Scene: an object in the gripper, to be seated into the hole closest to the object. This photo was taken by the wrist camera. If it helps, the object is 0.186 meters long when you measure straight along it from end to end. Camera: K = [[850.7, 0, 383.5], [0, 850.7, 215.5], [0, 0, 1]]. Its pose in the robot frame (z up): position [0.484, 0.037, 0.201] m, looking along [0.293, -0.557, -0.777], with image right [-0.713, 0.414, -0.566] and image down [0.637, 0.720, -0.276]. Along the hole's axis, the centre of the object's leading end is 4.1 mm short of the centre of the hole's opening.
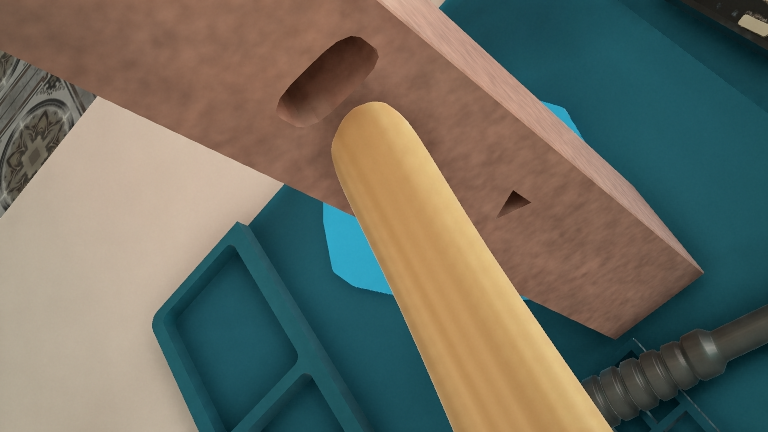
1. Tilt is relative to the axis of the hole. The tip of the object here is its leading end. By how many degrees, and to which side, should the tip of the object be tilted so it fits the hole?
2° to the left

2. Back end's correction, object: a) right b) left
a

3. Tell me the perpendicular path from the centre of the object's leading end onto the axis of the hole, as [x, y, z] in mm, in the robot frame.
[-0.2, 0.0, 2.9]

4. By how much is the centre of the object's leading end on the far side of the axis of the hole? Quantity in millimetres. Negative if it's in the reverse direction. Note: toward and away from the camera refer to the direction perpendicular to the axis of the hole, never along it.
2.8

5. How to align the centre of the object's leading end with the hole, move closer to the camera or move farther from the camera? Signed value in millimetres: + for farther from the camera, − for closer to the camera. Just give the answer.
-2.8

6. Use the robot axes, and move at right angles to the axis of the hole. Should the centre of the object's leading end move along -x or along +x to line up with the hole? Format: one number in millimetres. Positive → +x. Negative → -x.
-0.2

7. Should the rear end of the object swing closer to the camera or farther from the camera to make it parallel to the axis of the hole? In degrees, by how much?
7° farther

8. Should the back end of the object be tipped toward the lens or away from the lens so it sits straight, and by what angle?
Away from the lens, 7°

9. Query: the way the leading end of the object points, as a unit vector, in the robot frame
[0.01, -0.99, -0.12]

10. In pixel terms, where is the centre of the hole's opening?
(327, 83)

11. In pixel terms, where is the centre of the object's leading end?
(354, 117)

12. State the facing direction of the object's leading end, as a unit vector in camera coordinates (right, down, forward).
[-0.35, -0.68, 0.65]

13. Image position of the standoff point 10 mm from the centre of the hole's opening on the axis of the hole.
(362, 141)

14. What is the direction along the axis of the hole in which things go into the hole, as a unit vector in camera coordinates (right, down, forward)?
[-0.41, -0.72, 0.56]

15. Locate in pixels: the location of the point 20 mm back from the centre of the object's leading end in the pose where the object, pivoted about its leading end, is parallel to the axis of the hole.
(432, 244)

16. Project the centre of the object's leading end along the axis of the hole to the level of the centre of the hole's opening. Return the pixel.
(341, 94)

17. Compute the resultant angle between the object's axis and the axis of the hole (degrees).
7
